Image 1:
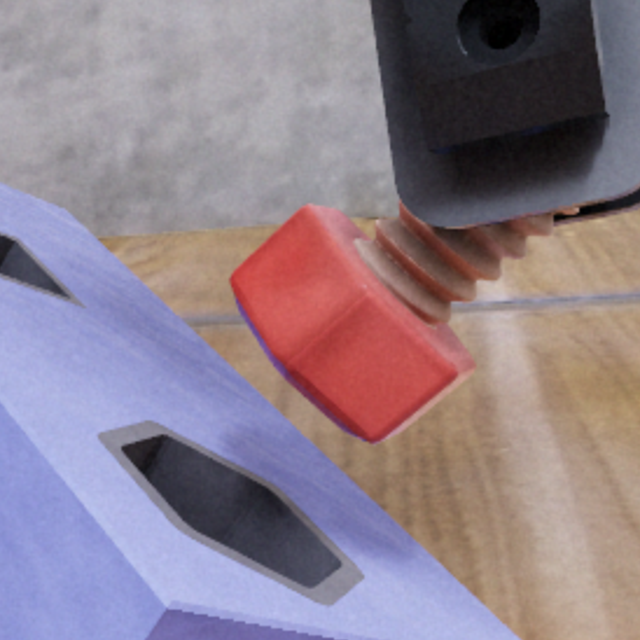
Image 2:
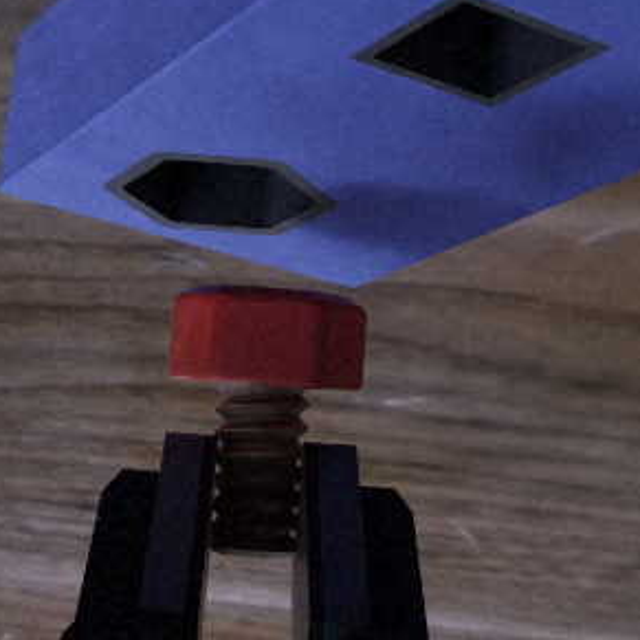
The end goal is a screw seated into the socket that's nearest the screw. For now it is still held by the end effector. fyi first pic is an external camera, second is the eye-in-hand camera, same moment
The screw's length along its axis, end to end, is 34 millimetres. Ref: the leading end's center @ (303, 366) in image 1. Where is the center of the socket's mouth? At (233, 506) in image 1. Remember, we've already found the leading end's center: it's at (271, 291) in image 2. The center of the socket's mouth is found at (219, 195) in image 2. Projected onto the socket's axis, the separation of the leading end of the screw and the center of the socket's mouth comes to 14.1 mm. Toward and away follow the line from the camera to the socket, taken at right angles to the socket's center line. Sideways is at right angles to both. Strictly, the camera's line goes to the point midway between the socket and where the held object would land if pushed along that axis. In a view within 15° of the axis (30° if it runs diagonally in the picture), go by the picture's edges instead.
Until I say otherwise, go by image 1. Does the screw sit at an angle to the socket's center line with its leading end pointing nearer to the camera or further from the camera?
Further
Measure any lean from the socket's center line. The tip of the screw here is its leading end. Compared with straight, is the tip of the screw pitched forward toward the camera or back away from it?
The tip is pitched back away from the camera.
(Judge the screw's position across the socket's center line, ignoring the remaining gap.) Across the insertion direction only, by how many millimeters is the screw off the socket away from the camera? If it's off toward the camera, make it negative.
+8 mm
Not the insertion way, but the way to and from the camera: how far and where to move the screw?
8 mm closer to the camera
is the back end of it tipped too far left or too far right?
right
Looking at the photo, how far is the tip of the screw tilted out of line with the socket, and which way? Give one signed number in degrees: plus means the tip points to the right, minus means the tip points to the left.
-14.3°
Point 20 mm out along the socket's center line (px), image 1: (347, 341)
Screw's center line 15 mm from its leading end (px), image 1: (419, 265)
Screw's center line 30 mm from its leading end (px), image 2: (254, 525)
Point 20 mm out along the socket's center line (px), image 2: (206, 337)
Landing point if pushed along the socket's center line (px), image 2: (279, 191)
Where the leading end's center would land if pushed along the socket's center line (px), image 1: (229, 476)
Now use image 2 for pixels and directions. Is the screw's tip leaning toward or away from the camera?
It's leaning toward the camera.
